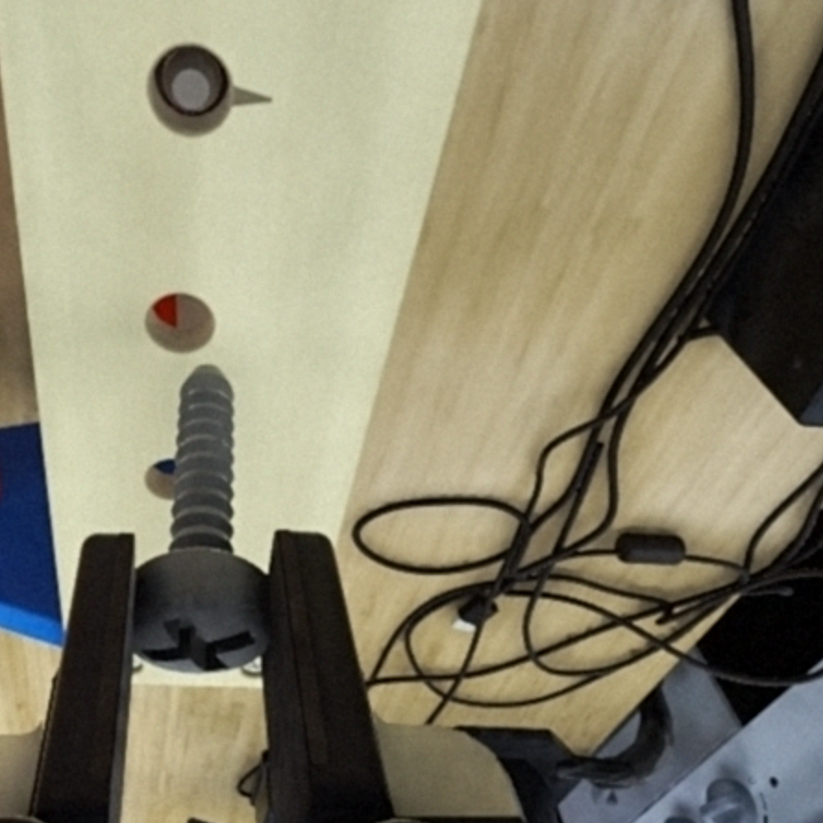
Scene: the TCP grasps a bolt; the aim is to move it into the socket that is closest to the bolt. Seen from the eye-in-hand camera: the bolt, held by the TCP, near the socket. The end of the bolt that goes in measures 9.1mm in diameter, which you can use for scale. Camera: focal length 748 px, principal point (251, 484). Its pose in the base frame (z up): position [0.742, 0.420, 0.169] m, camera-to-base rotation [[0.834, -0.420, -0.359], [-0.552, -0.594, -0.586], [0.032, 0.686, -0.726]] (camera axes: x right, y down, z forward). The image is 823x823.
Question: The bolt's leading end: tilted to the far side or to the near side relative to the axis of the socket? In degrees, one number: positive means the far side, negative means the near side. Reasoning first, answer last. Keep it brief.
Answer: If it were straight, the bolt would be seen about 35° from end-on
It's seen about 43° from end-on
Its tail end leans 43 - 35 = 8° to the far side, so its leading end points to the near side
So: -8

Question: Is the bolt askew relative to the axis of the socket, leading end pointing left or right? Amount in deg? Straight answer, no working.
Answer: 0°

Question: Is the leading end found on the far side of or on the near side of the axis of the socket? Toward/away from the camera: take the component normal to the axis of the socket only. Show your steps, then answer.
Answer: Leading end at (207, 376), socket at (180, 324)
Gap along the axis ≈ 18.7 mm
Pushed straight in, it lands at (208, 317)
Its miss has a component of 8.0 px to the near side
Scale that way ≈ 4.68 px/mm
Offset = 8.0 / 4.68 = 1.7 mm
So: Near side

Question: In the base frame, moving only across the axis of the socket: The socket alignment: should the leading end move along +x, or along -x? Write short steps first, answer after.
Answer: Move right ≈ -5.2 mm, along [0.78, -0.62, 0.00]
Move to the far side ≈ 1.7 mm, along [-0.62, -0.78, 0.00]
x: -5.2 × 0.78 + 1.7 × -0.62 = -5.1 mm
So: -x

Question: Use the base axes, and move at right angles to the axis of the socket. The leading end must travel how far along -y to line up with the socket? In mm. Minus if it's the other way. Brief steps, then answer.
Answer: Move right ≈ -5.2 mm, along [0.78, -0.62, 0.00]
Move to the far side ≈ 1.7 mm, along [-0.62, -0.78, 0.00]
y: -5.2 × -0.62 + 1.7 × -0.78 = 1.9 mm
So: -1.9

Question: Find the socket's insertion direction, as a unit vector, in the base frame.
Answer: [0.00, 0.00, -1.00]

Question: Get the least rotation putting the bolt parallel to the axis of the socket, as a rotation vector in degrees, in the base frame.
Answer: [-6, 5, 0]

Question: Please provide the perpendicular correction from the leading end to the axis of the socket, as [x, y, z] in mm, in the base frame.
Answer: [-5.1, 1.9, 0.0]

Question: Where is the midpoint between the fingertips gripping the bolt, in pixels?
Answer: (199, 583)

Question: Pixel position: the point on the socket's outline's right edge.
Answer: (213, 326)

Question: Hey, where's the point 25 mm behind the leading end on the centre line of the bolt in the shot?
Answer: (203, 492)

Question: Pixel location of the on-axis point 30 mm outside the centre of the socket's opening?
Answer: (173, 424)

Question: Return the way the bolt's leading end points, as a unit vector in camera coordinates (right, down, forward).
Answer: [-0.01, -0.77, 0.63]

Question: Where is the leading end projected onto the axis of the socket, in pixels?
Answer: (176, 382)
